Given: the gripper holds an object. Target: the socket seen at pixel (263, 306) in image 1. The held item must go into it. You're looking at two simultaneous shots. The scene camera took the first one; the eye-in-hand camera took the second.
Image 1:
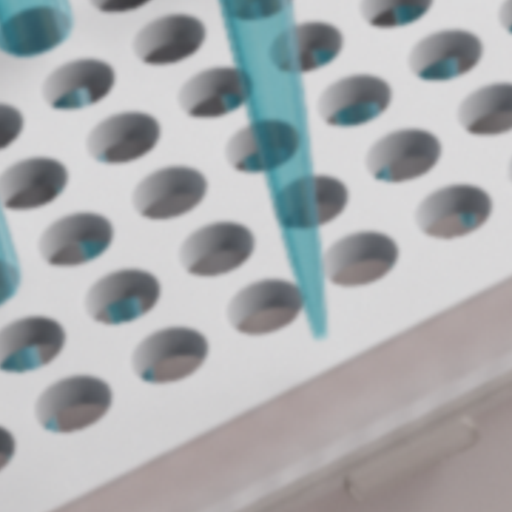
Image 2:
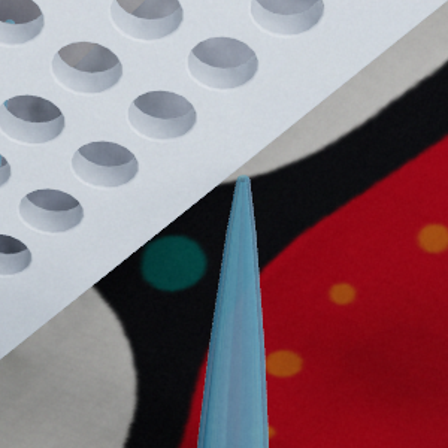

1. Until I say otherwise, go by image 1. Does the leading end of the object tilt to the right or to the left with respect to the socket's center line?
Left

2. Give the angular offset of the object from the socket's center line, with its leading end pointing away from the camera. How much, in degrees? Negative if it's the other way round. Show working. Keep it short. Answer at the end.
If it were straight, the object would be seen about 48° from end-on
It's seen about 53° from end-on
Its back end leans 53 - 48 = 5° further from the camera, so its leading end points nearer to the camera
Final answer: -5

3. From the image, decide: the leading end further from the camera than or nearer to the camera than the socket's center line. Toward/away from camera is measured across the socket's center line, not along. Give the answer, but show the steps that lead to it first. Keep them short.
Image 1: leading end at [320, 336], socket at [263, 306]
Image 2: leading end at [243, 180], socket at [161, 116]
Let g be the gap along the axis, d the offset away from image 1's camera, and s the offset to the right in image 1
s ≈ 4.5 mm
In image 1 it looks -4.2 mm out along the axis: 0.75 g + 0.66 d = -4.2
In image 2 it looks 6.2 mm out along the axis: 0.69 g - 0.57 d - 0.45 s = 6.2
Solving: g = 3.4 mm, d = -10.3 mm
Final answer: Nearer
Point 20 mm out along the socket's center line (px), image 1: [221, 152]
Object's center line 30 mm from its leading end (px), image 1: [270, 80]
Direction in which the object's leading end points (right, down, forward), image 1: [0.15, 0.83, 0.54]
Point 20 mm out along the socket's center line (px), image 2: [147, 250]
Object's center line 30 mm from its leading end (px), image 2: [235, 378]
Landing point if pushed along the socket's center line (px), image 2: [244, 158]
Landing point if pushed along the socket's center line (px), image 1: [327, 362]

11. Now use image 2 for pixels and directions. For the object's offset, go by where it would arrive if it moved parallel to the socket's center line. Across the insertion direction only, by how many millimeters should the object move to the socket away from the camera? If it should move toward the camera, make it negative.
-5.7 mm

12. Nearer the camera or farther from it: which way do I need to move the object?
Nearer the camera.

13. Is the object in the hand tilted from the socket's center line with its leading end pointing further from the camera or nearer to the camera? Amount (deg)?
Further, 6 degrees
